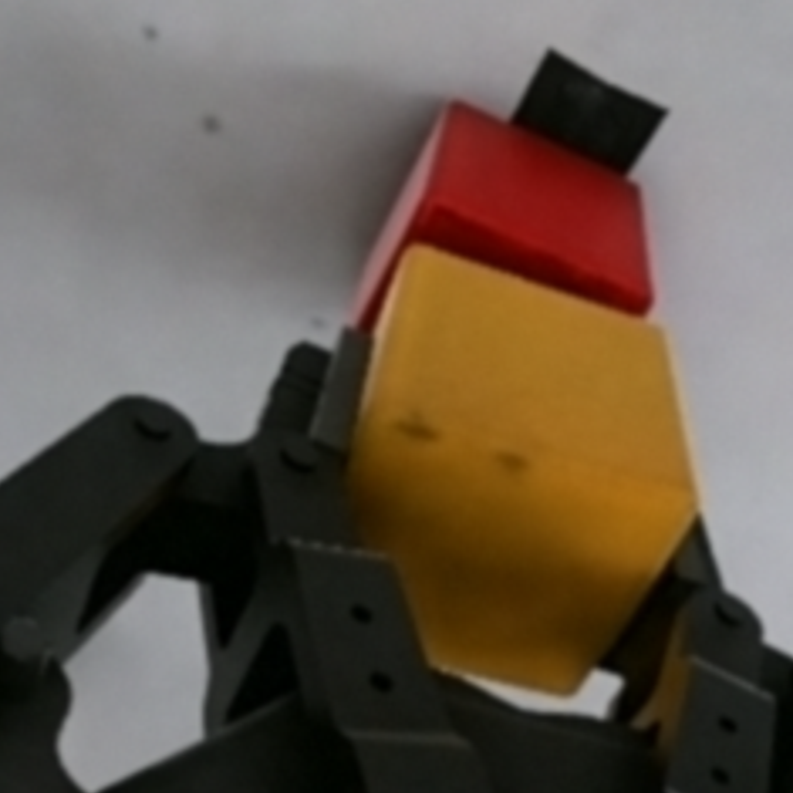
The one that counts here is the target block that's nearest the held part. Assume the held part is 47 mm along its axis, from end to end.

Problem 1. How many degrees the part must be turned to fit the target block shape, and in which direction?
5° clockwise

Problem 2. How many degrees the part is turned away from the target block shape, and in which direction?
5° counterclockwise

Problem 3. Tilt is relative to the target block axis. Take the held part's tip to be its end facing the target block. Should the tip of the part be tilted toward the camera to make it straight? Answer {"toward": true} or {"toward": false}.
{"toward": true}

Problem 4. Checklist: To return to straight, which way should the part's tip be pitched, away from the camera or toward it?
The tip should be pitched 3° toward the camera.

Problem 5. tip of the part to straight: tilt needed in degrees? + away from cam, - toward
-3°

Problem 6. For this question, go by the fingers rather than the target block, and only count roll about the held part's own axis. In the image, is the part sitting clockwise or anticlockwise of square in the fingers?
anticlockwise

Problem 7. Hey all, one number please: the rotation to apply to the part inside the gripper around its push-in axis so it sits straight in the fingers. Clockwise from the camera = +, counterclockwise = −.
6°

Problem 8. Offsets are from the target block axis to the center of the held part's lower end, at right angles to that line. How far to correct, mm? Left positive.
2.3 mm

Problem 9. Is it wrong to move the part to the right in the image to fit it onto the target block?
Yes

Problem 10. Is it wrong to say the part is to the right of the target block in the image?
No
